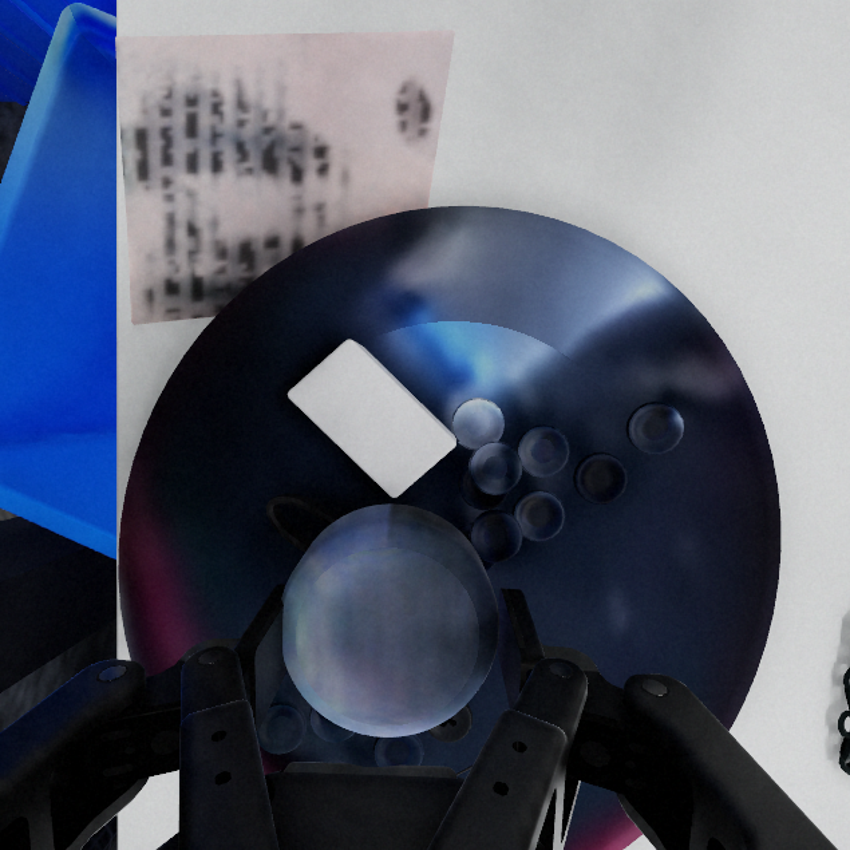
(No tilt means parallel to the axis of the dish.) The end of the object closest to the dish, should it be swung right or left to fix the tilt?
It should be swung right.
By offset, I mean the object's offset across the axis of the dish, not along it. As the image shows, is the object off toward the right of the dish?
No
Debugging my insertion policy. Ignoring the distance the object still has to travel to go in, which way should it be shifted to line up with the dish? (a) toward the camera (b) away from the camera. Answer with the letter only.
a
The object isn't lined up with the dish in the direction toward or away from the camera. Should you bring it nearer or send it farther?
Nearer
